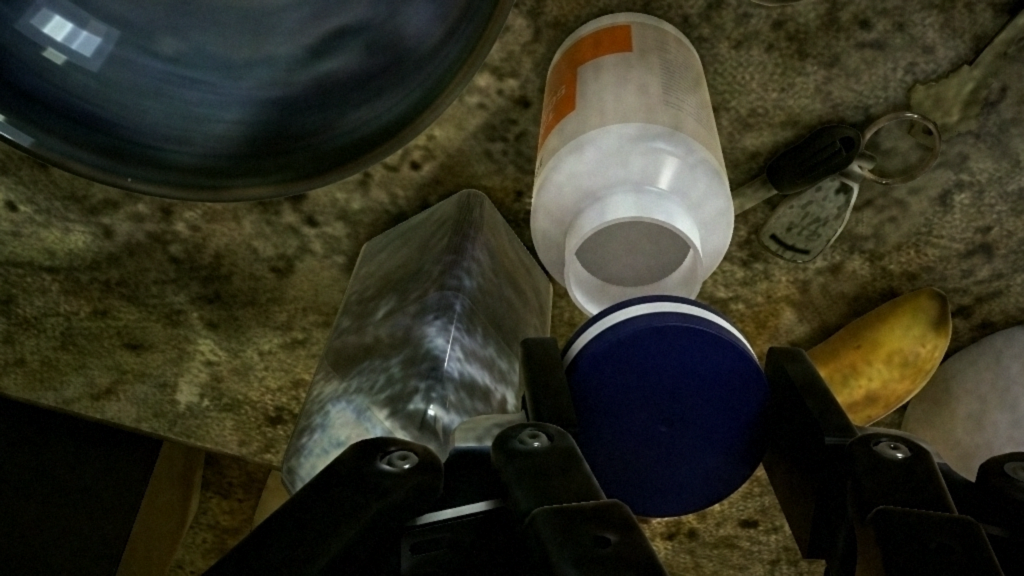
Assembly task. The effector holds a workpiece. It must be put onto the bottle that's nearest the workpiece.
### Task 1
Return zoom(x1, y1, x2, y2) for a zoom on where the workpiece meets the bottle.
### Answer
zoom(380, 60, 830, 510)
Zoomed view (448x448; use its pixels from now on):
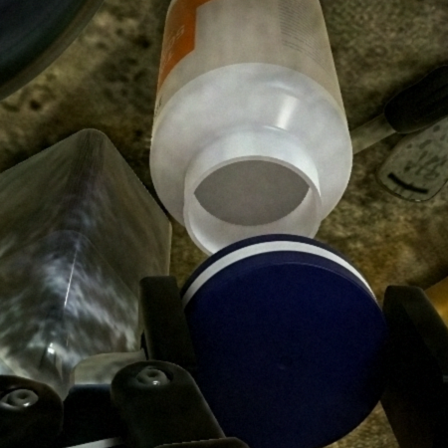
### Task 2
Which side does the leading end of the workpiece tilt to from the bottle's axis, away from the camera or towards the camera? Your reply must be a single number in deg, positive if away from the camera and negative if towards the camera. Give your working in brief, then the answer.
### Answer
Leading end at (273,331)
10 mm back along its center line: (281,354)
If it were straight, that would be at (275,368)
The difference has a component of 11.6 px towards the camera
At about 3.91 px/mm, that's 11.6 / 3.91 = 3.0 mm
Its tail end leans asin(3.0 / 10) = 17° that way, so its leading end points away from the camera
Answer: 17
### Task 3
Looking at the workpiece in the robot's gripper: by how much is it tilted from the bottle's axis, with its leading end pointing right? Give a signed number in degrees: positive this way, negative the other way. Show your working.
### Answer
Leading end at (273,331)
10 mm back along its center line: (281,354)
If it were straight, that would be at (275,368)
The difference has a component of 6.3 px right
At about 5.52 px/mm, that's 6.3 / 5.52 = 1.1 mm
Its tail end leans asin(1.1 / 10) = 6° that way, so its leading end points left
Answer: -6
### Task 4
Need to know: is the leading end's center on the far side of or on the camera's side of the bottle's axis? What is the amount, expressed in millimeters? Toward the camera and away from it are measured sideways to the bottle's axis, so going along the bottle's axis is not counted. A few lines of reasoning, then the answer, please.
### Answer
Leading end at (273,331), bottle at (252,214)
Gap along the axis ≈ 40.0 mm
Pushed straight on, it lands at (265,210)
Its miss has a component of 2.4 px towards the camera
Scale that way ≈ 3.55 px/mm
Offset = 2.4 / 3.55 = 0.7 mm
Answer: camera's side, 0.7 mm
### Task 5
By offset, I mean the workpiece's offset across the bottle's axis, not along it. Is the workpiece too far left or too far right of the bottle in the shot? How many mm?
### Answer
Right, 2.9 mm
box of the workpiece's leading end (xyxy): [169, 233, 377, 422]
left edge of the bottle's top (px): (182,218)
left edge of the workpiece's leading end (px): (169,340)
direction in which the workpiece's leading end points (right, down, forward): [0.00, -0.32, 0.95]
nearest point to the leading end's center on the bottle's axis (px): (258,334)
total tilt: 19°
